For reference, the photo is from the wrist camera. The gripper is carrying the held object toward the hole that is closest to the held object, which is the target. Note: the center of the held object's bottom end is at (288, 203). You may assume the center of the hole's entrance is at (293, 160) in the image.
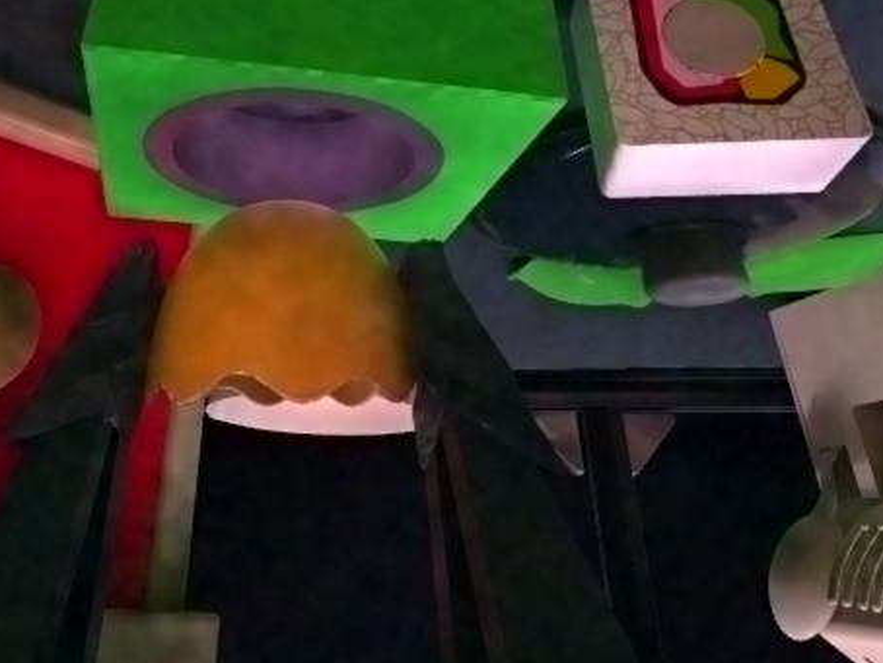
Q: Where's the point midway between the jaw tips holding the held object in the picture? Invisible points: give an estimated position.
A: (285, 238)
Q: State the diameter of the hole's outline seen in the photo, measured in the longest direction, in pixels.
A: 243
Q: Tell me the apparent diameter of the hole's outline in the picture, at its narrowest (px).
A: 100
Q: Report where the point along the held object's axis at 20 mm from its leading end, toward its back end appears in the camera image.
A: (283, 328)
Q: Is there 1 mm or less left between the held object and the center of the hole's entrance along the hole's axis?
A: no
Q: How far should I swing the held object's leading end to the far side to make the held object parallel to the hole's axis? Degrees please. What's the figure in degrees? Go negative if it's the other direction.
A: 7
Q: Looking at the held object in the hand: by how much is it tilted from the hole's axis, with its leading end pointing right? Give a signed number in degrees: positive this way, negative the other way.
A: -1
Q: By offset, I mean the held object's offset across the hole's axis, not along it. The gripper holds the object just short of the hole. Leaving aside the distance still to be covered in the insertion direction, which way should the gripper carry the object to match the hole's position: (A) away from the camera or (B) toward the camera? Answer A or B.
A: B
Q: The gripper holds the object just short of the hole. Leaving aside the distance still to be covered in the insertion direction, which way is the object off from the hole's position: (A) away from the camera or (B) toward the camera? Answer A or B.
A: A
